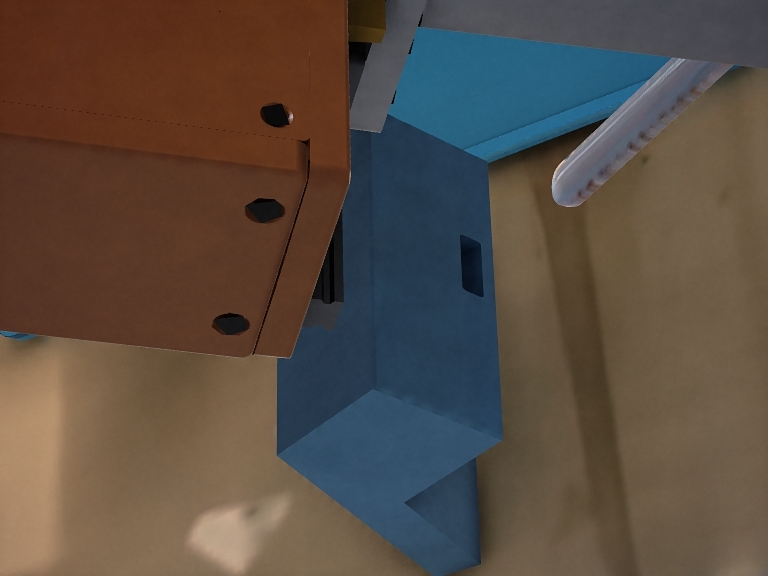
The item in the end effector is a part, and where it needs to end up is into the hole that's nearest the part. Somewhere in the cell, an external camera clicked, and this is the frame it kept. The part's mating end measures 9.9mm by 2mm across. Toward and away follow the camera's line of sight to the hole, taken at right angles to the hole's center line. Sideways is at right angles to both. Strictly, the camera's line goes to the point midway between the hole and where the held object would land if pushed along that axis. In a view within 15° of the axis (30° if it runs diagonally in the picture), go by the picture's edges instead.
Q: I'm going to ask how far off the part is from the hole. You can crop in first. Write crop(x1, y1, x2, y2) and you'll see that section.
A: crop(440, 70, 730, 360)
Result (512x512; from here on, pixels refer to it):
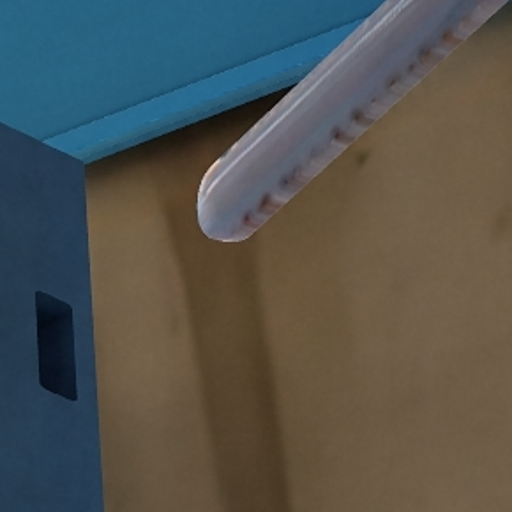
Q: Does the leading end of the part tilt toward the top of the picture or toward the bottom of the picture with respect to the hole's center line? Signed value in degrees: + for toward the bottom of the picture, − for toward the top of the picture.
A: 6
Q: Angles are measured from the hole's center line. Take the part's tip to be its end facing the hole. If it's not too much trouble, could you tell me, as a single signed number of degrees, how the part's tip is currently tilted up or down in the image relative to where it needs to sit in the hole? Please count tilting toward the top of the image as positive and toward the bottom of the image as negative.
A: -6°
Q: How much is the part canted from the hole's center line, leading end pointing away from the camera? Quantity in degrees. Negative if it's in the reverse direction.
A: 2
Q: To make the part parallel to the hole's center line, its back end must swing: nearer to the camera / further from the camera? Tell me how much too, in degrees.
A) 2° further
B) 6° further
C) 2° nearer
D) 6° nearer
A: A
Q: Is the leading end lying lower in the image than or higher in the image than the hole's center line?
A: higher
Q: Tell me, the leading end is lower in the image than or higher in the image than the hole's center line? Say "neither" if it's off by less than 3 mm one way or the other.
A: neither
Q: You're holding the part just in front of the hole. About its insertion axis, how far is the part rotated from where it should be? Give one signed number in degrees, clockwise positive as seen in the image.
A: -8°
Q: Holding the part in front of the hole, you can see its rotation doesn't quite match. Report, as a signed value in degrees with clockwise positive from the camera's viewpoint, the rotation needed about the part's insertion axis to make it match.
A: +8 degrees
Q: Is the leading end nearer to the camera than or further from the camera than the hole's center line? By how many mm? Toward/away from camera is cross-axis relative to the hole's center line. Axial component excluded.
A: 0 mm
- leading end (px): (203, 222)
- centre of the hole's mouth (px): (56, 345)
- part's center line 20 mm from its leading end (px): (317, 117)
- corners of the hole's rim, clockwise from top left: (34, 288), (72, 305), (77, 403), (39, 386)
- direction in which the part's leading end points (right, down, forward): [-0.54, 0.52, 0.66]
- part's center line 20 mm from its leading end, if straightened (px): (331, 130)
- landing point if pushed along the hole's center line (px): (47, 334)
